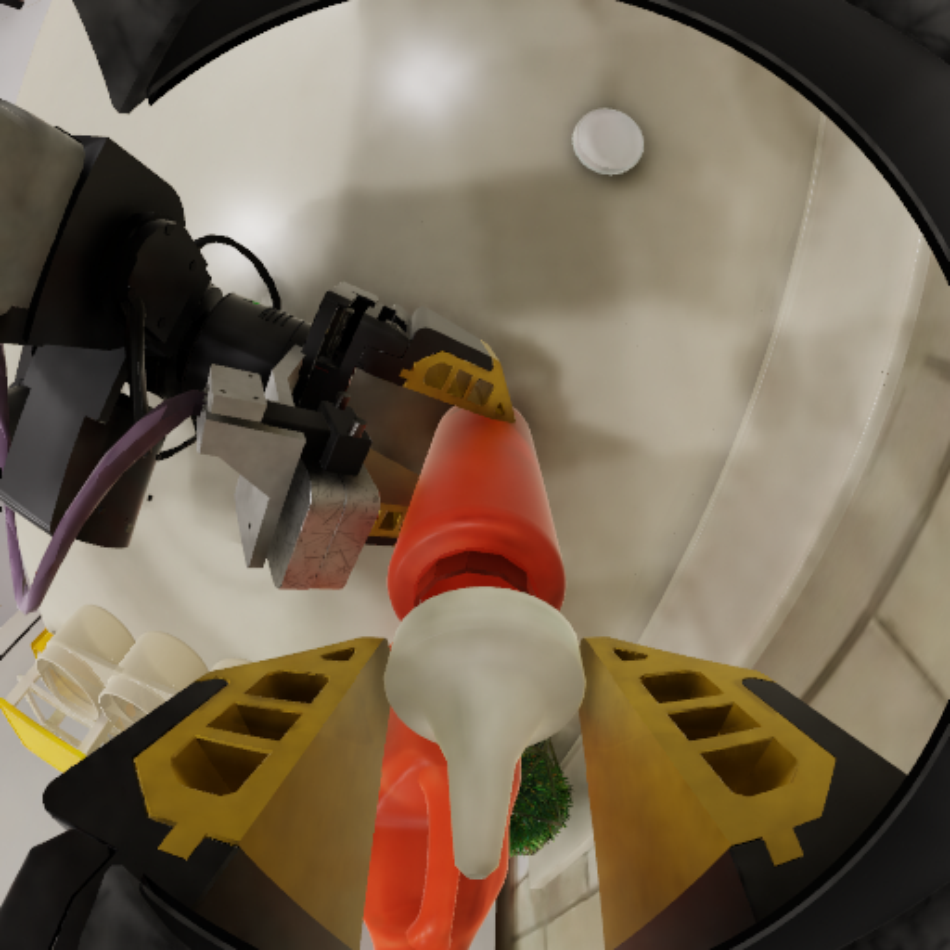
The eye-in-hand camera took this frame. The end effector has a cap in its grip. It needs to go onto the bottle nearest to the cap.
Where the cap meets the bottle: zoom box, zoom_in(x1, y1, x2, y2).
zoom_in(240, 330, 800, 890)
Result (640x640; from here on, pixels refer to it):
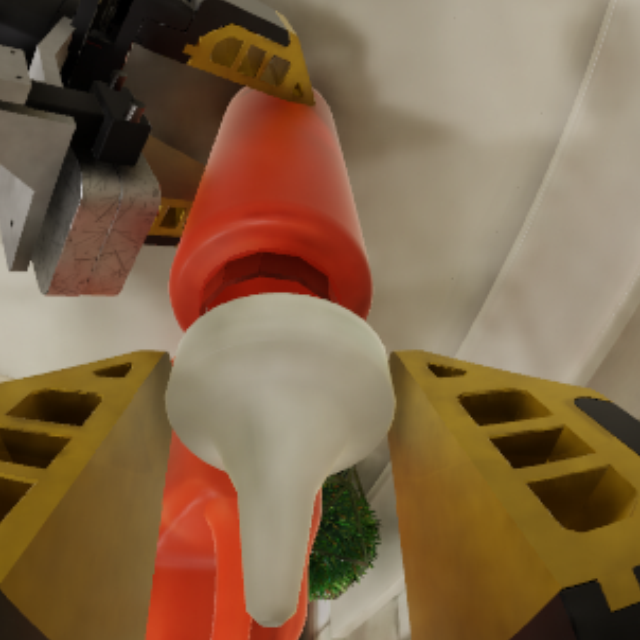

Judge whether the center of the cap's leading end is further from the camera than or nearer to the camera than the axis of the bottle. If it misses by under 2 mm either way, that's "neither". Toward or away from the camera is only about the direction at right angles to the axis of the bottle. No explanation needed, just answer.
Nearer

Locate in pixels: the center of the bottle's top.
[268, 331]

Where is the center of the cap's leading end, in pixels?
[281, 373]

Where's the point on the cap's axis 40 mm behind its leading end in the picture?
[273, 564]

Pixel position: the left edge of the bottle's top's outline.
[197, 328]

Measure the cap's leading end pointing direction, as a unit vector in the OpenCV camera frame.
[0.04, -0.38, 0.92]

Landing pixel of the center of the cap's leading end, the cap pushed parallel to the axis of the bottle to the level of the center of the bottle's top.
[282, 293]
